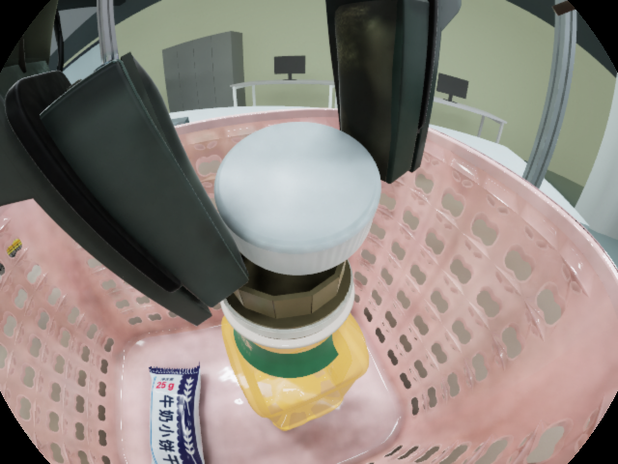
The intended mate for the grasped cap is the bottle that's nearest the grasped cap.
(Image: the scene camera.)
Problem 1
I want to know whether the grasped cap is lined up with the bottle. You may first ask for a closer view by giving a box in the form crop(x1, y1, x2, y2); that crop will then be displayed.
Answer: crop(180, 90, 420, 330)
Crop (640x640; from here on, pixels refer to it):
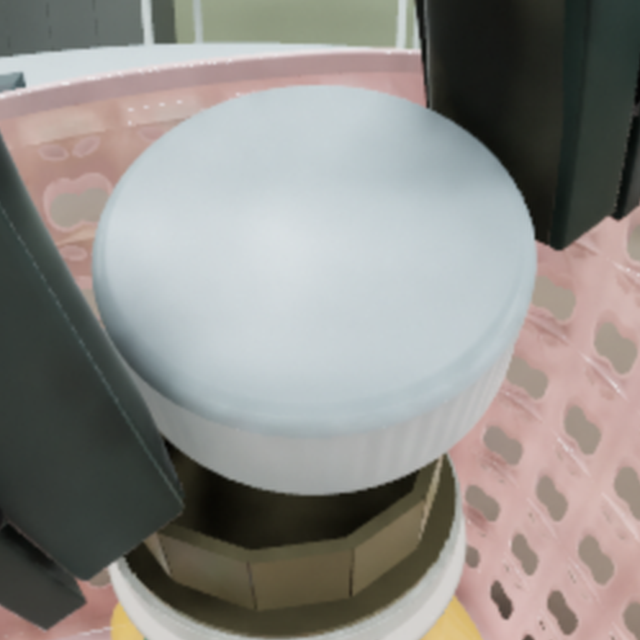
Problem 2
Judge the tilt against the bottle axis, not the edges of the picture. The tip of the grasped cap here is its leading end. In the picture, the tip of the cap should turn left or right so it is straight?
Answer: left
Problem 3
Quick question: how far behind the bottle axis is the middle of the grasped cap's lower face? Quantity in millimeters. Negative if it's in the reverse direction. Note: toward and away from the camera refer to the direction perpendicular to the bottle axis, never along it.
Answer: +6.5
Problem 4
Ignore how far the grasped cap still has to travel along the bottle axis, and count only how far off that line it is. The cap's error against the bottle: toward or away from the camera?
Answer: Away
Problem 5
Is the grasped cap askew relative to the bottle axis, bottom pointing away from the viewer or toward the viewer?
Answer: away
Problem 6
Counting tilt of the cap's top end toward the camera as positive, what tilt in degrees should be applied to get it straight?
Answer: -23.1°
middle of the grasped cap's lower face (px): (315, 303)
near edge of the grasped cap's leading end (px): (331, 495)
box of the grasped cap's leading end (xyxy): [122, 166, 511, 496]
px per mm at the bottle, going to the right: 10.1
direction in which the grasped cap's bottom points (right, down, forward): [-0.01, 0.47, 0.89]
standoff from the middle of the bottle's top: 9.7 mm
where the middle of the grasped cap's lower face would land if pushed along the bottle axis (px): (317, 380)
